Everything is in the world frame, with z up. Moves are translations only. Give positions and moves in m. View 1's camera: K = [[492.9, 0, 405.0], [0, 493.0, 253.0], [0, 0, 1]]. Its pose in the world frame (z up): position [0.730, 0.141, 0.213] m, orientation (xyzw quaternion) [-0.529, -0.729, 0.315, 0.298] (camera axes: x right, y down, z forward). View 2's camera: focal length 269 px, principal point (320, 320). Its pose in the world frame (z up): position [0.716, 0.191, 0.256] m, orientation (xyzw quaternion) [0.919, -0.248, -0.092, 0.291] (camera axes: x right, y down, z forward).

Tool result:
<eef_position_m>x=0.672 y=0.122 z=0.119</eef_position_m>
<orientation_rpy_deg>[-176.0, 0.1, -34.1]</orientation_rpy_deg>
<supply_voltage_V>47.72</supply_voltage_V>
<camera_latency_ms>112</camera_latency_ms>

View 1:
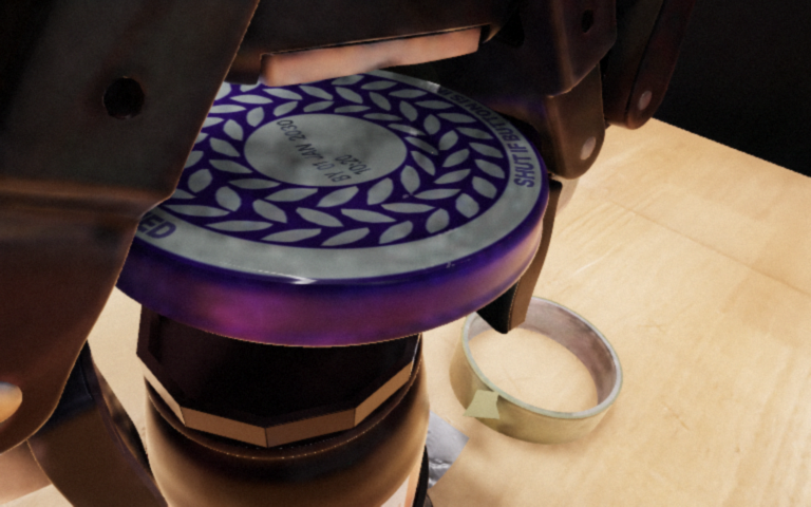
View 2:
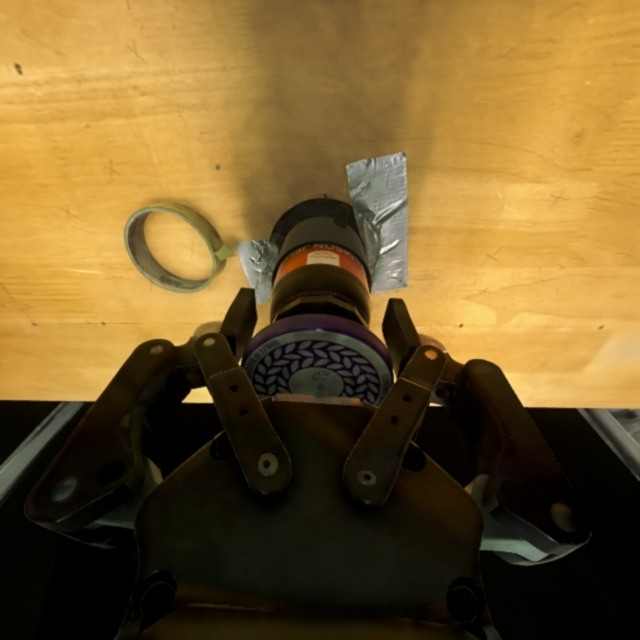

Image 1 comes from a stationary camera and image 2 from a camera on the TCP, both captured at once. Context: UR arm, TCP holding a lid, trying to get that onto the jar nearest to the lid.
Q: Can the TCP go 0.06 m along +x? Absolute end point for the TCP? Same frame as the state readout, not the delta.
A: x=0.732 y=0.122 z=0.119

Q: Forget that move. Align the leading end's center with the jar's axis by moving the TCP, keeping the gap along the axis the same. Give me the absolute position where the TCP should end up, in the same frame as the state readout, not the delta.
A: x=0.665 y=0.110 z=0.119
